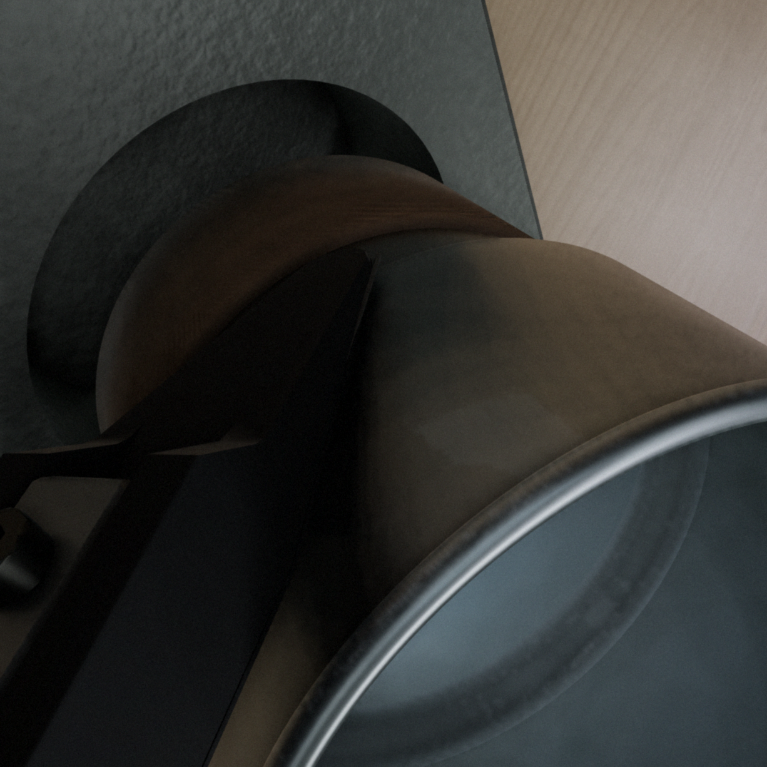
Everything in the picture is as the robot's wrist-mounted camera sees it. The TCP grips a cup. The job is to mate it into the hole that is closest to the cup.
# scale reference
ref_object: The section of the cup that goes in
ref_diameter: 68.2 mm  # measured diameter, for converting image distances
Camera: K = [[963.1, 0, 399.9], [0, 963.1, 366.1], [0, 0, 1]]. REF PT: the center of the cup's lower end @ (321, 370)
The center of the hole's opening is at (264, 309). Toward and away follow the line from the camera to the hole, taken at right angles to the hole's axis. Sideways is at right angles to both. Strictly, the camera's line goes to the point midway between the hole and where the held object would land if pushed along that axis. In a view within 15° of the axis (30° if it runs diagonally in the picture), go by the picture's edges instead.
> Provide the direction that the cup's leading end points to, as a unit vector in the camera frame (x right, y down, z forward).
[-0.42, -0.43, 0.80]

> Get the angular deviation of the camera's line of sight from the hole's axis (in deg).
40.4°

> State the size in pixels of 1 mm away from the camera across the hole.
4.9

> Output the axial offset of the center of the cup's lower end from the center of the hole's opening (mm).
10.2 mm

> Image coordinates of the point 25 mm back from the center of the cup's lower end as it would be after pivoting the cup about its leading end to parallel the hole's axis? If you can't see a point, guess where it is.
(411, 462)

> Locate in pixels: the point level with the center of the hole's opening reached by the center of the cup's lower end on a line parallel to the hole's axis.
(289, 338)

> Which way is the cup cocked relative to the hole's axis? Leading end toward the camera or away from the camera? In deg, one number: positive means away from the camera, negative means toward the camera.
11.7

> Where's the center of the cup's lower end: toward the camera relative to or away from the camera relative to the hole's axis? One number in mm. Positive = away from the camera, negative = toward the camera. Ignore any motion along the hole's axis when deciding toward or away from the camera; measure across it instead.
8.1

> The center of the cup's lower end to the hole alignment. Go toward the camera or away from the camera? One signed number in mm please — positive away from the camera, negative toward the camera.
-8.1
